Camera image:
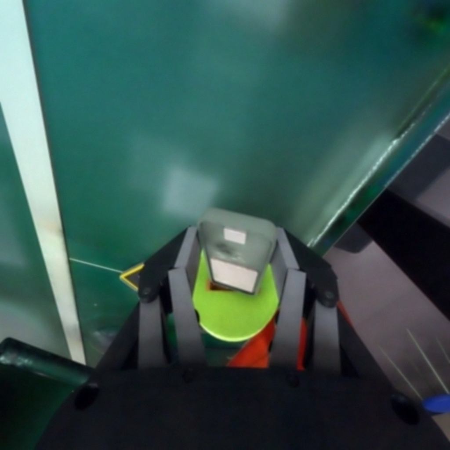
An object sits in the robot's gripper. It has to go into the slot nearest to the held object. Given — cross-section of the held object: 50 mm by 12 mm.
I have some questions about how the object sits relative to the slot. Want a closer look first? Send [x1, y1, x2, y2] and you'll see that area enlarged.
[170, 210, 310, 350]
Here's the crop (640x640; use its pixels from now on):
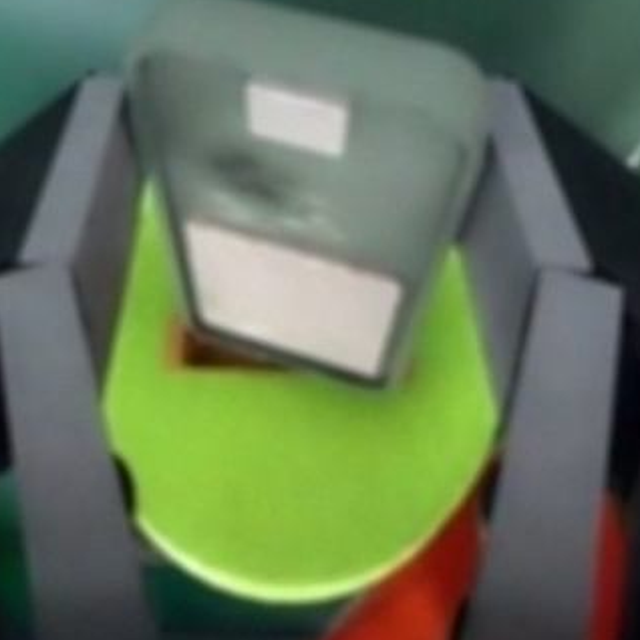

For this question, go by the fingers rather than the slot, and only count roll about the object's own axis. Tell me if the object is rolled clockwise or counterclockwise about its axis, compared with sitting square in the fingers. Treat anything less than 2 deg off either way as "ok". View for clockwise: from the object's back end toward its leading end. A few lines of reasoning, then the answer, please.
Across its leading end, its midline runs from (210, 317) to (379, 371)
Square in the fingers, that would run from (205, 341) to (382, 345)
So it's rolled about 17° clockwise
Answer: clockwise

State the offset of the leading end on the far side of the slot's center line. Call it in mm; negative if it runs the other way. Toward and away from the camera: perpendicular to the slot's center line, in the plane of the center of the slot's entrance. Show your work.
Leading end at (293, 343), slot at (288, 343)
Gap along the axis ≈ 4.6 mm
Pushed straight in, it lands at (293, 350)
Its miss has a component of 6.5 px to the near side
Scale that way ≈ 4.16 px/mm
Offset = 6.5 / 4.16 = 1.6 mm
Answer: -1.6

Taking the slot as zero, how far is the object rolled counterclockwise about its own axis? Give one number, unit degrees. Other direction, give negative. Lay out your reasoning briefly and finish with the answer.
Across its leading end, its midline runs from (210, 317) to (379, 371)
Matched to the slot, that would run from (205, 340) to (382, 346)
So it's rolled about 16° clockwise
Answer: -16

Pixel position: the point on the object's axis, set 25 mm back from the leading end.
(295, 303)

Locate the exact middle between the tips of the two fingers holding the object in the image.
(296, 142)

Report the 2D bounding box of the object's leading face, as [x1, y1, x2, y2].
[202, 295, 385, 395]

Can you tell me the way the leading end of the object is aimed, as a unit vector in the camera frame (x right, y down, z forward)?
[0.02, 0.60, 0.80]

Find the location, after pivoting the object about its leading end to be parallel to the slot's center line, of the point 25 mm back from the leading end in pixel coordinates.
(295, 303)
